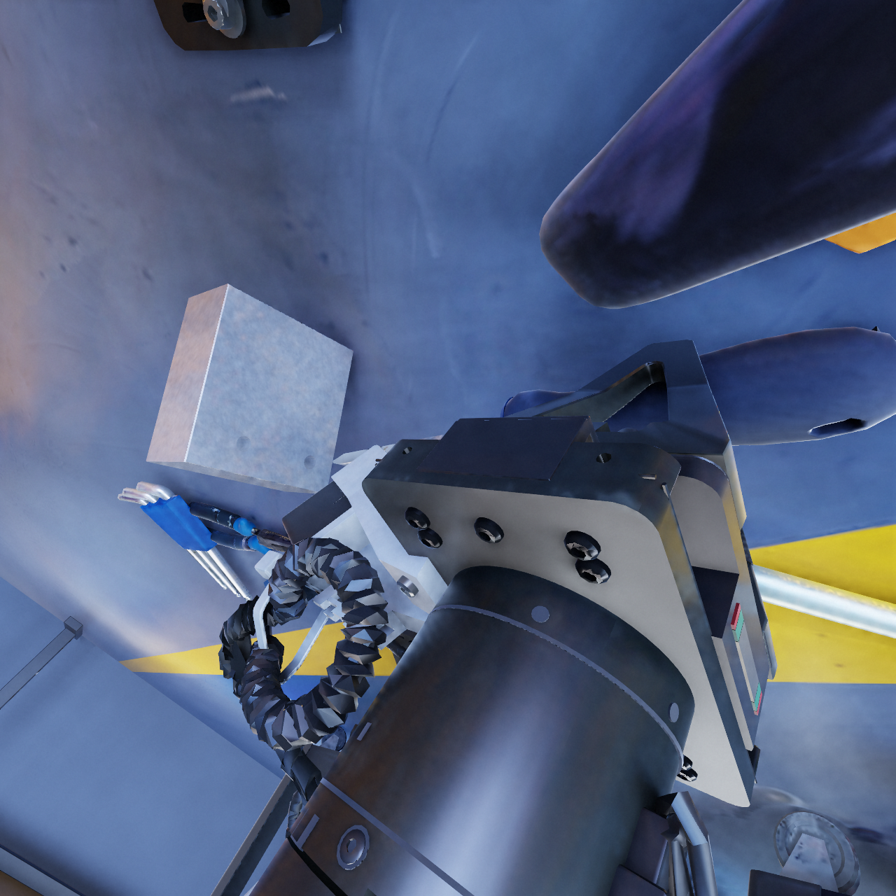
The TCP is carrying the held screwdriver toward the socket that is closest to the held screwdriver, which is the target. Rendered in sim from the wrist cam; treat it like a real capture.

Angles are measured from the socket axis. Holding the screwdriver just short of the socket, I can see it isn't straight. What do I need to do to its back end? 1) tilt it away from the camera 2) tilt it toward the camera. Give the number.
2

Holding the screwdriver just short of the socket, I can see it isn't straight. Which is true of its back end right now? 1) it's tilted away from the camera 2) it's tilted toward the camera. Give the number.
1

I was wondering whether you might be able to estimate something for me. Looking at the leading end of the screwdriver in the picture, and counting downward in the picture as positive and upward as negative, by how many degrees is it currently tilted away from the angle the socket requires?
+7°

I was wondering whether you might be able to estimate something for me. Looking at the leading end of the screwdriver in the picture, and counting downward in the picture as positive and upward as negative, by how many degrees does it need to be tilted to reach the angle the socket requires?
-7°

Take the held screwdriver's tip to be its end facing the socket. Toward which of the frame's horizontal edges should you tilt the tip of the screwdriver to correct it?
Toward the top edge

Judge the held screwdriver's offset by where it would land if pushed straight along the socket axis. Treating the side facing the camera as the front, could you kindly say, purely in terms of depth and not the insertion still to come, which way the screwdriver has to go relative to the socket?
Toward the front

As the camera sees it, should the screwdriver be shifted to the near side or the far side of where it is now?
the near side
